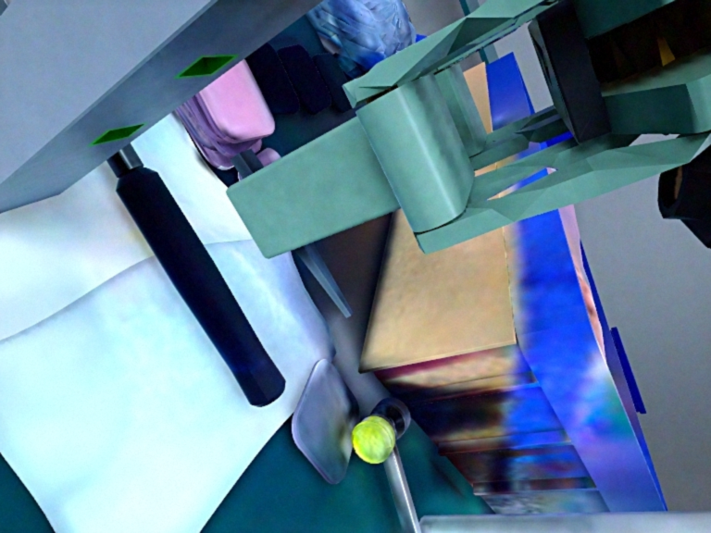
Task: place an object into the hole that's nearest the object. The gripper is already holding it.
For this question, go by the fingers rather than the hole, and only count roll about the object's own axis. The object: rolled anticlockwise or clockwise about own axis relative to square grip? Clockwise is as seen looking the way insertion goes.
clockwise
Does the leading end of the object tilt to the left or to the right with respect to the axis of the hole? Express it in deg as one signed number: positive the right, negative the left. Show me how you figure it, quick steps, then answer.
Leading end at (240, 153)
50 mm back along its center line: (331, 287)
If it were straight, that would be at (319, 293)
The difference has a component of 13.7 px to the right
At about 3.05 px/mm, that's 13.7 / 3.05 = 4.5 mm
Its back end leans asin(4.5 / 50) = 5° that way, so its leading end points to the left
So: -5
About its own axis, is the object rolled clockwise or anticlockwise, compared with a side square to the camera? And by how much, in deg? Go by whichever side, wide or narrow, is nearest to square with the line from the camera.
anticlockwise, 28 degrees
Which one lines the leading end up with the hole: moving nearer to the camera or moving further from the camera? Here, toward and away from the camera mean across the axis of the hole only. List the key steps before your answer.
Leading end at (240, 153), hole at (207, 66)
Gap along the axis ≈ 24.5 mm
Pushed straight in, it lands at (196, 74)
Its miss has a component of 2.9 px further from the camera
Scale that way ≈ 1.02 px/mm
Offset = 2.9 / 1.02 = 2.8 mm
So: nearer
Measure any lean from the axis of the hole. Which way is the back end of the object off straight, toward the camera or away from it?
Toward the camera, by 2°.
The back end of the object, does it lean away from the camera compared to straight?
No
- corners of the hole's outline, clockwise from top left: (178, 76), (202, 57), (234, 56), (211, 73)
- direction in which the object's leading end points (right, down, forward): [-0.53, -0.81, -0.23]
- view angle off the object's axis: 83 degrees
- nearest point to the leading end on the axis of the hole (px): (252, 147)
